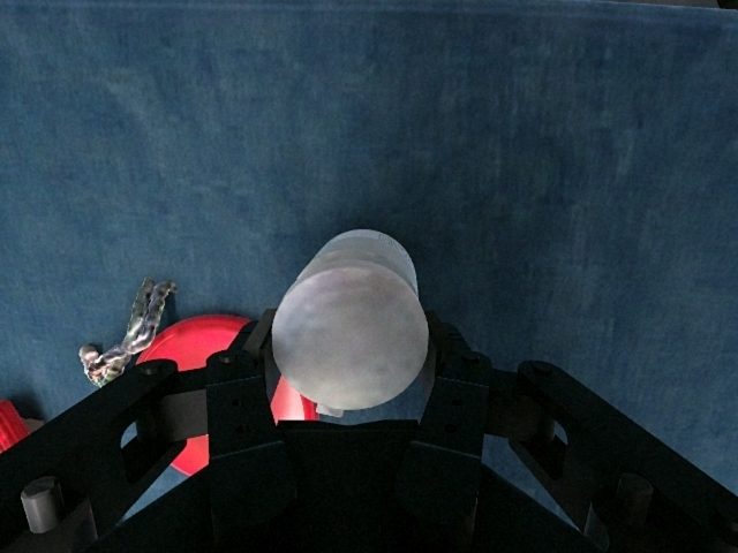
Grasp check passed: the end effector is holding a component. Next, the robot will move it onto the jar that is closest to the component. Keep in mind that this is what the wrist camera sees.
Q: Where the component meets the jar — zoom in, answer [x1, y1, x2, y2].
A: [210, 200, 450, 440]
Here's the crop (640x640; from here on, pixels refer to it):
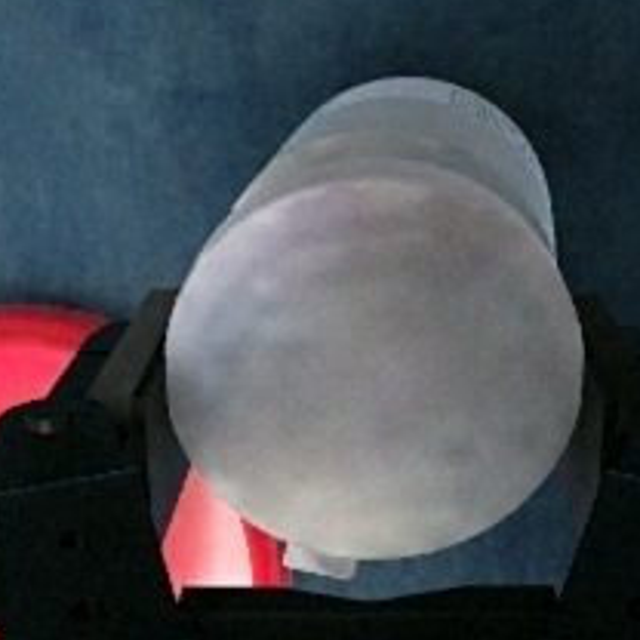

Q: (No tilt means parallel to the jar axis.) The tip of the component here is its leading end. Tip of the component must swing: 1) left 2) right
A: 2

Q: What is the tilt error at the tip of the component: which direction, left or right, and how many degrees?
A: Left, 6°

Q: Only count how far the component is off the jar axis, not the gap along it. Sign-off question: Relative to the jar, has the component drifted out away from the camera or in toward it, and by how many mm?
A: Out away from the camera, 4 mm

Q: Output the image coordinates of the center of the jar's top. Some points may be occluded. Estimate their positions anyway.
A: (383, 301)

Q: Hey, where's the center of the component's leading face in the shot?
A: (376, 346)

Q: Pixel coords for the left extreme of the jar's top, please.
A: (213, 250)

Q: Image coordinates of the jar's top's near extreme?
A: (432, 135)

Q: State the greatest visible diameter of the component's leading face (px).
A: 394 px

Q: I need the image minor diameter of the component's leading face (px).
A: 359 px

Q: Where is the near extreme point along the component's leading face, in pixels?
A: (430, 162)

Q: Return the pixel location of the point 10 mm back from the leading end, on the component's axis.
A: (375, 380)

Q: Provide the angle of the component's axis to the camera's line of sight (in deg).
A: 25°

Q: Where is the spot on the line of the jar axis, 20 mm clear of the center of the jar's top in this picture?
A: (364, 363)

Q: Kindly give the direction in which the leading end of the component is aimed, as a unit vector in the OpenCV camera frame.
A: [-0.03, -0.29, 0.96]
